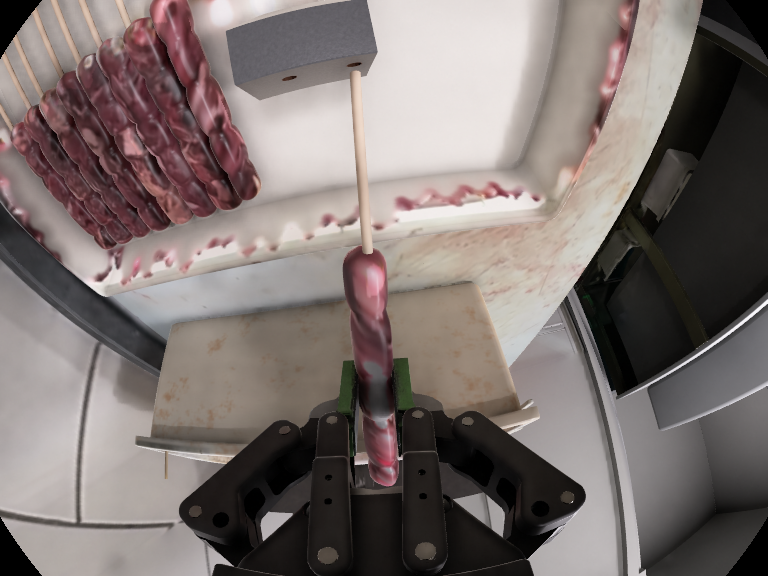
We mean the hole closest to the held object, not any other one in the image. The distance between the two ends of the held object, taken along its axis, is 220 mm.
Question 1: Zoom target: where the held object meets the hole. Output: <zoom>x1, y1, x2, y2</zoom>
<zoom>290, 40, 390, 140</zoom>
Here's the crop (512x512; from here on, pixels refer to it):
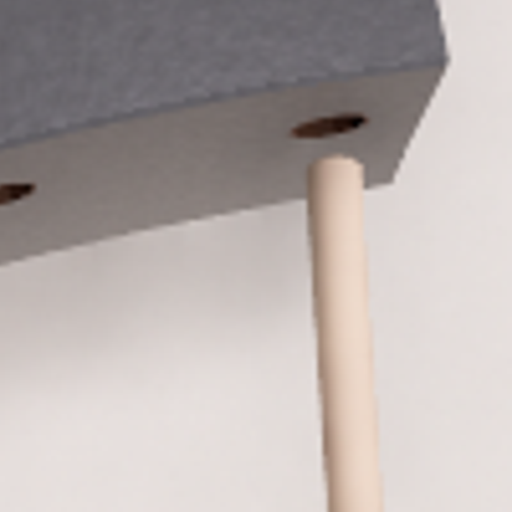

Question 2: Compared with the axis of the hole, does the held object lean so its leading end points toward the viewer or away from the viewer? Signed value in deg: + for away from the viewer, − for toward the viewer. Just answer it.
8

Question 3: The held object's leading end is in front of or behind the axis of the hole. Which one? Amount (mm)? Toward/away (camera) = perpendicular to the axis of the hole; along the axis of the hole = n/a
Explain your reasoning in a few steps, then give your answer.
Leading end at (332, 163), hole at (329, 126)
Gap along the axis ≈ 3.1 mm
Pushed straight in, it lands at (325, 126)
Its miss has a component of 0.4 px toward the viewer
Scale that way ≈ 3.18 px/mm
Offset = 0.4 / 3.18 = 0.1 mm
Final answer: in front, 0.1 mm
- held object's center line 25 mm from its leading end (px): (352, 470)
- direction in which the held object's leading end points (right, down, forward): [-0.06, -0.94, -0.33]
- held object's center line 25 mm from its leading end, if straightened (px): (393, 469)
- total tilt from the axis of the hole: 10°
